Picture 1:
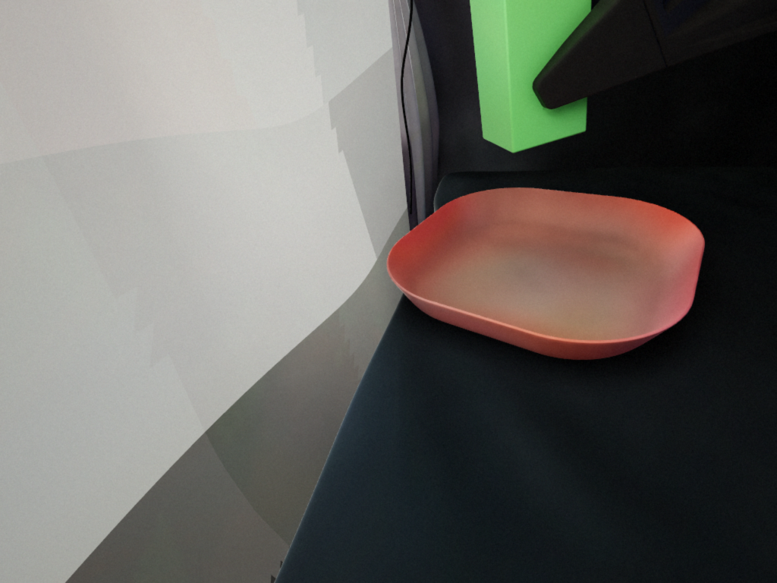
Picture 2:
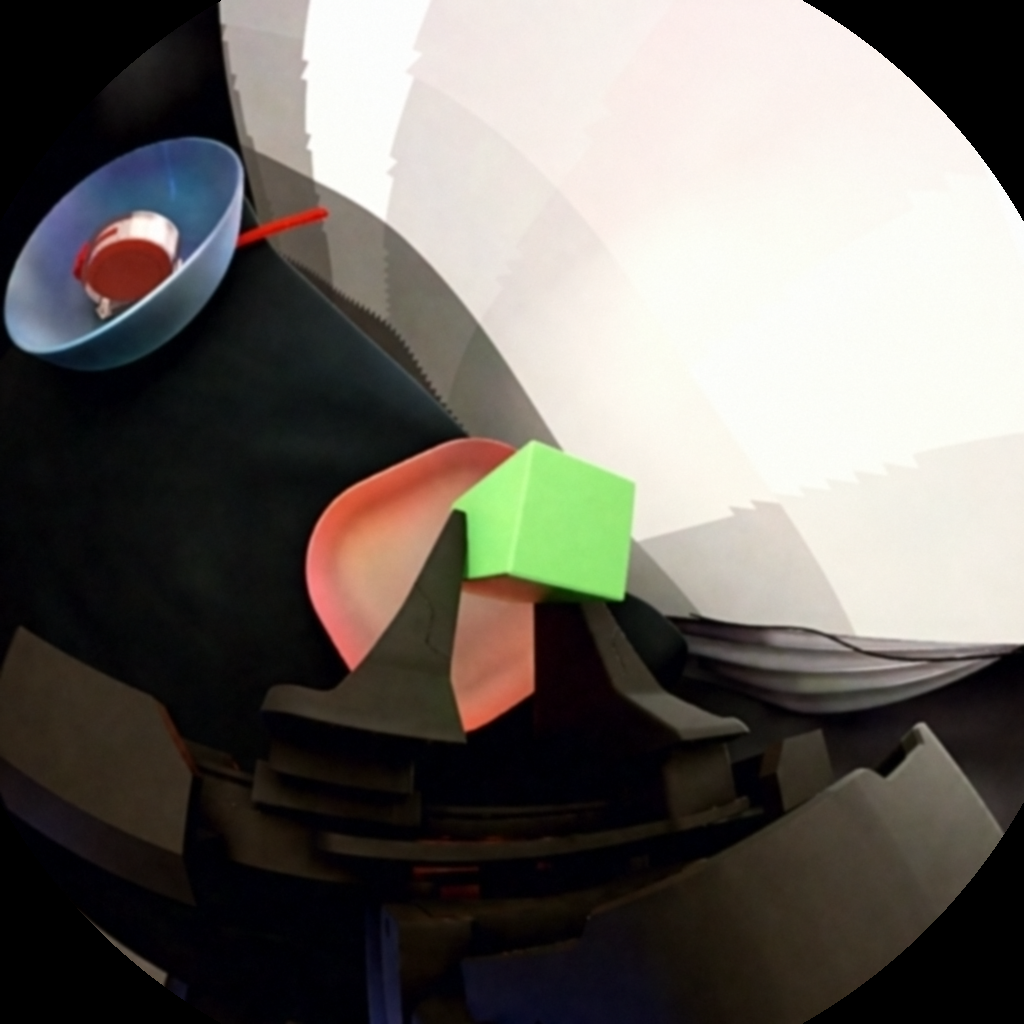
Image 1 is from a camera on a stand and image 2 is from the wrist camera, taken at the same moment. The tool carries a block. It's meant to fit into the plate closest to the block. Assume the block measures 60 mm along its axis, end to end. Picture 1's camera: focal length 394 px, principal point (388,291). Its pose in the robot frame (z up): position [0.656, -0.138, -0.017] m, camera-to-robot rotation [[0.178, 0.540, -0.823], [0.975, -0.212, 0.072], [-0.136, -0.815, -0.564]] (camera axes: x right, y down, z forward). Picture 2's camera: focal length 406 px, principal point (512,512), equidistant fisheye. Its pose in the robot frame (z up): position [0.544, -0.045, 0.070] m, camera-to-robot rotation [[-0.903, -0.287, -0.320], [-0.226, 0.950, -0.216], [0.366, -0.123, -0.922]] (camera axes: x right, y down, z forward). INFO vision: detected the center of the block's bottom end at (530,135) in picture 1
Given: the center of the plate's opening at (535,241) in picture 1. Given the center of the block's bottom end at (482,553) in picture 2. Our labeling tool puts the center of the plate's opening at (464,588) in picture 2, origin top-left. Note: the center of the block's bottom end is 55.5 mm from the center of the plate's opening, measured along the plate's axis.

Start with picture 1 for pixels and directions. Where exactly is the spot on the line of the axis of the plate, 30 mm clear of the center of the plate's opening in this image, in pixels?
(540,183)

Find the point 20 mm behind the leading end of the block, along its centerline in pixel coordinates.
(529,79)

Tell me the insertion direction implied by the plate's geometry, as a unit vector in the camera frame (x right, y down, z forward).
[0.14, 0.81, 0.56]

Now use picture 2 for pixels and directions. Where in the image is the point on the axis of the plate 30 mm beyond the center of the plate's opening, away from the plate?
(483,592)

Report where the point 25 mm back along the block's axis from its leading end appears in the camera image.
(512,544)

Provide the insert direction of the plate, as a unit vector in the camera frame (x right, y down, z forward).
[-0.37, 0.12, 0.92]

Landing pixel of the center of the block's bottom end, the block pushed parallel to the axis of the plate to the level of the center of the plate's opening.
(447,556)

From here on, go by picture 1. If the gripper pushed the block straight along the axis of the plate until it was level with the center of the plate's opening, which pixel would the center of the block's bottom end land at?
(522,257)

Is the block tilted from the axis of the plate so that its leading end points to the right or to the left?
right

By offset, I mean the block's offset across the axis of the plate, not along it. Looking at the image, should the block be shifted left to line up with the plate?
No

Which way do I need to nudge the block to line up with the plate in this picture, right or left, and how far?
Right, 5.1 mm

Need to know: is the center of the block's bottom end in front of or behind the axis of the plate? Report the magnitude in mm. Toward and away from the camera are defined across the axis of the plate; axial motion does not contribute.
16.3 mm in front

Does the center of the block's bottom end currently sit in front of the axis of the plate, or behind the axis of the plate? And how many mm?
16.3 mm in front

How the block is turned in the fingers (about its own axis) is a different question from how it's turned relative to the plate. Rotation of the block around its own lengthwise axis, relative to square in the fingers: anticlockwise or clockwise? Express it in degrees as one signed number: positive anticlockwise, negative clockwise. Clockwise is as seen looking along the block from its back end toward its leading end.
0

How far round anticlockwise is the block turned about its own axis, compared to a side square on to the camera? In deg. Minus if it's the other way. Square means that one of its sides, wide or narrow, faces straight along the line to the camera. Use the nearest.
+27
